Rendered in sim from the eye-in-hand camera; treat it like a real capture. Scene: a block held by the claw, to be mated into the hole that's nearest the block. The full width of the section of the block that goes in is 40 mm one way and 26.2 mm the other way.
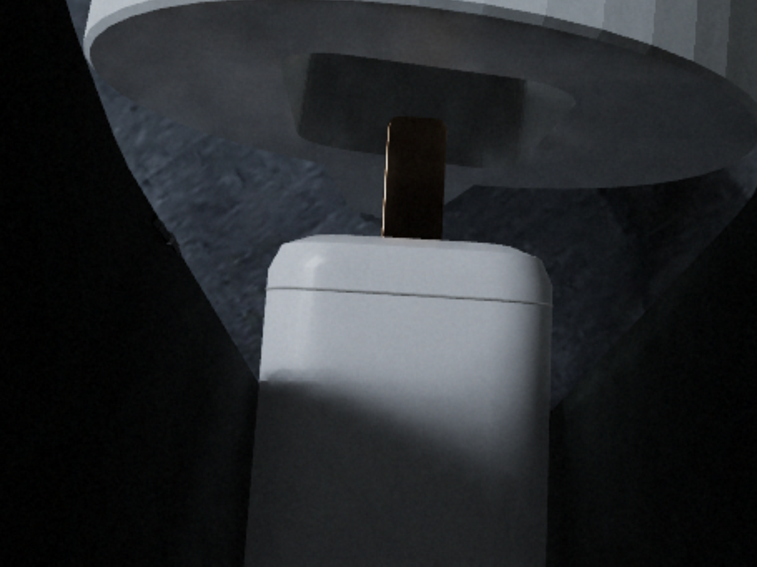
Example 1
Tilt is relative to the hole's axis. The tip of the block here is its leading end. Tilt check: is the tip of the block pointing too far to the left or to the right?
left
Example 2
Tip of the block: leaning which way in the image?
Left
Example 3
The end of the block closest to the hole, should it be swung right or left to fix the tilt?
It should be swung right.
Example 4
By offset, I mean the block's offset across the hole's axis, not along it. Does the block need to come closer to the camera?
No.
